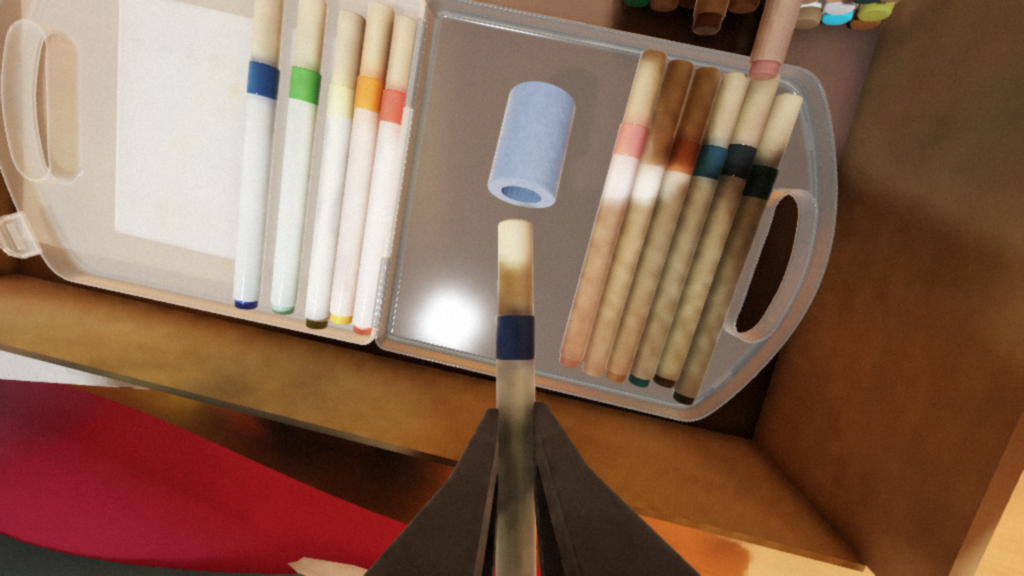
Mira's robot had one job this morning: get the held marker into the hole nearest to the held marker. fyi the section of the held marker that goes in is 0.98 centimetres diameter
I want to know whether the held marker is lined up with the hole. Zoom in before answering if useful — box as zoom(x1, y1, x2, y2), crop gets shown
zoom(430, 110, 660, 340)
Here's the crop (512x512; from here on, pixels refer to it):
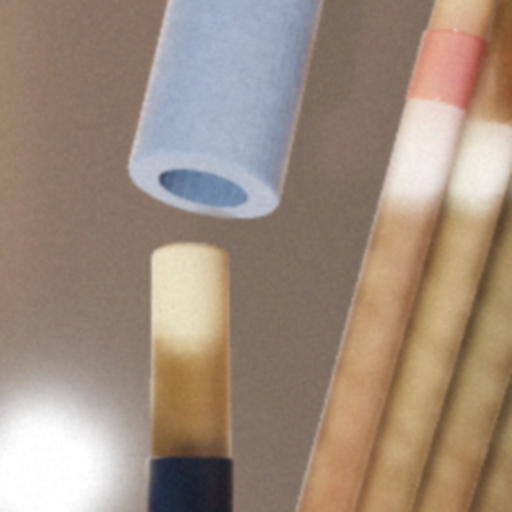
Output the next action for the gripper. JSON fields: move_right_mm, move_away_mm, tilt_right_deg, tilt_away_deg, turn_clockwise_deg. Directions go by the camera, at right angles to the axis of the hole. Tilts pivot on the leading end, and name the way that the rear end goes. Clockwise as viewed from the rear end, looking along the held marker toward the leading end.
{"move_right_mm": -0.2, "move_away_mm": -2.7, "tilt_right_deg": -13, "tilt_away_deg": -1, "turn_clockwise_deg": 0}
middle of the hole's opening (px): (203,189)
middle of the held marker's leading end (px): (190,250)
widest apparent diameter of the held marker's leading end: 77 px
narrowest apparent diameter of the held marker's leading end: 20 px
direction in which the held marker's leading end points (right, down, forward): [0.00, -1.00, 0.10]
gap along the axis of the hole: 7.3 mm
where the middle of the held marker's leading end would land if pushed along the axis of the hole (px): (202,196)
